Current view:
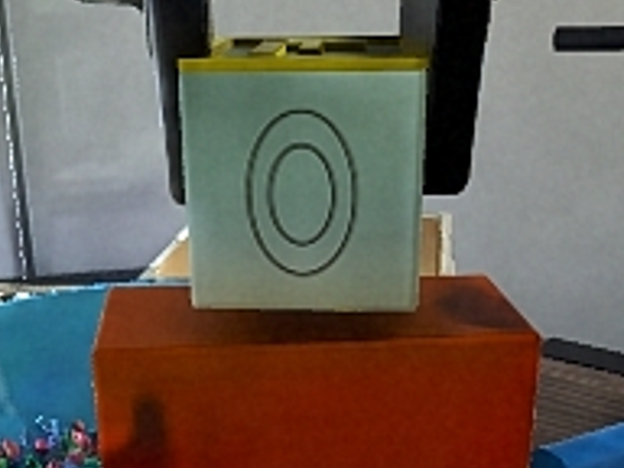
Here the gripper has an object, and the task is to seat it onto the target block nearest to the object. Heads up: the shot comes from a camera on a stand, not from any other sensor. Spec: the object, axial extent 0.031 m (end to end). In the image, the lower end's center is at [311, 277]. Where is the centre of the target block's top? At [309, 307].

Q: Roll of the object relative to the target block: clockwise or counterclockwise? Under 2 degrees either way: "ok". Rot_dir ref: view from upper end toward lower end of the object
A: clockwise
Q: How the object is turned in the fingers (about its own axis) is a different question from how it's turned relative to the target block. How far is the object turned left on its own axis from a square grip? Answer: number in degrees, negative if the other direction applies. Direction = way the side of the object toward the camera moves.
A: 10
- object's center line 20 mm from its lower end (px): [310, 132]
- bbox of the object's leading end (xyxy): [188, 248, 418, 313]
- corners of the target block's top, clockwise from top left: [106, 284], [488, 272], [545, 334], [88, 351]
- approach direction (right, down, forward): [0.01, 0.92, 0.39]
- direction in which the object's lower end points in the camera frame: [0.02, 0.92, 0.40]
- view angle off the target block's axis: 71 degrees
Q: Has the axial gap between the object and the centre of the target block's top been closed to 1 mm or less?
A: no
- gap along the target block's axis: 4.4 mm
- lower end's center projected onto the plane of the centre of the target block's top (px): [311, 307]
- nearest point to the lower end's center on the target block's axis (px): [309, 277]
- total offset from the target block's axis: 0.3 mm
